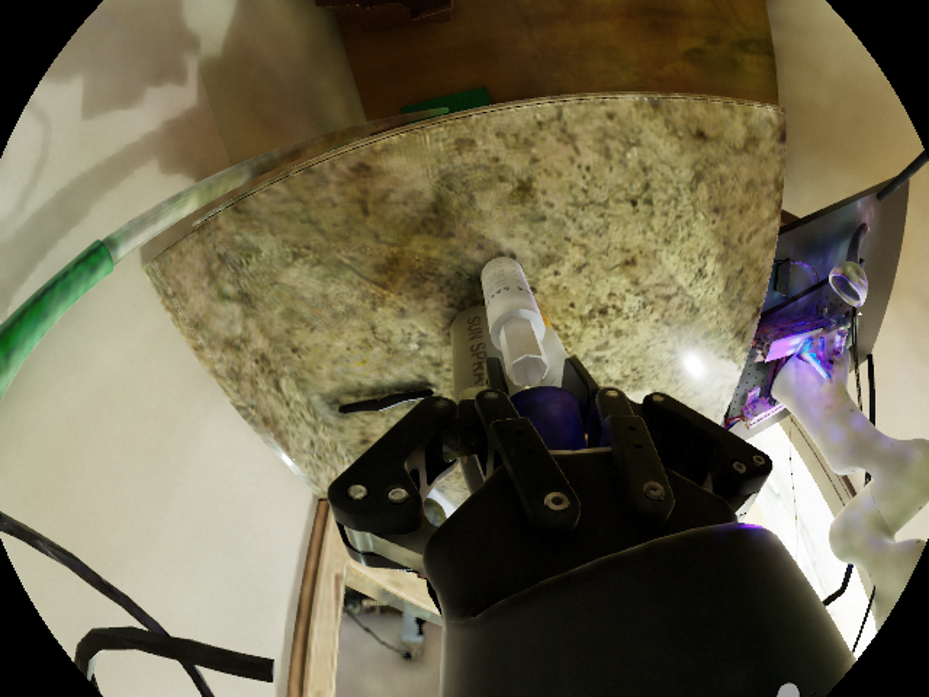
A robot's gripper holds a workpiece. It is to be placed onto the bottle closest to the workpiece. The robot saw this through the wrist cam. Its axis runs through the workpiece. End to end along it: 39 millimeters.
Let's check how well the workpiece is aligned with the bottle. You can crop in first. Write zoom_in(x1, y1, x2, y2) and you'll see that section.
zoom_in(430, 290, 640, 500)
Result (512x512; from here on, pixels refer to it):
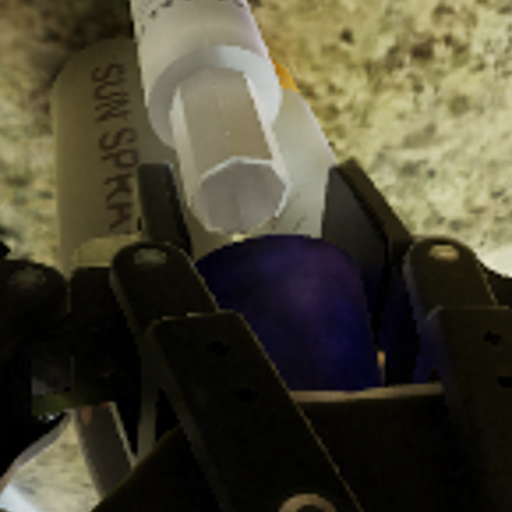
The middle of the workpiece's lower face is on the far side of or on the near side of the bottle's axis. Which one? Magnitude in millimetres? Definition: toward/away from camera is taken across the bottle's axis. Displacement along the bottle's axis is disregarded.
near side, 10 mm
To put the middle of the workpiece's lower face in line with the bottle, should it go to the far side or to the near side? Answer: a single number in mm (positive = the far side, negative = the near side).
+10
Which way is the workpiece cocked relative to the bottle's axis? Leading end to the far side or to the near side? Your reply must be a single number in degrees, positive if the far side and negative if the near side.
-4
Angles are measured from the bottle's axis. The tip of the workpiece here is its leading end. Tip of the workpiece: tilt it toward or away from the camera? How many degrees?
Away, 4°
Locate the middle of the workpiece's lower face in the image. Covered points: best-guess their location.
[266, 294]
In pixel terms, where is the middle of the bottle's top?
[239, 197]
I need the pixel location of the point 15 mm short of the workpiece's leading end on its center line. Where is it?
[276, 364]
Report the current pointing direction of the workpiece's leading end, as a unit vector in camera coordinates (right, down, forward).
[0.02, -0.68, 0.73]
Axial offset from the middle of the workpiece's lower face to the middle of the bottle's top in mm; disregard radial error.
38 mm
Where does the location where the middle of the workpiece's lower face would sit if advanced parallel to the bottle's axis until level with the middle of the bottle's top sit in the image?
[233, 164]
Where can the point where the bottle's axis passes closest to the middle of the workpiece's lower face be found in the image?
[272, 327]
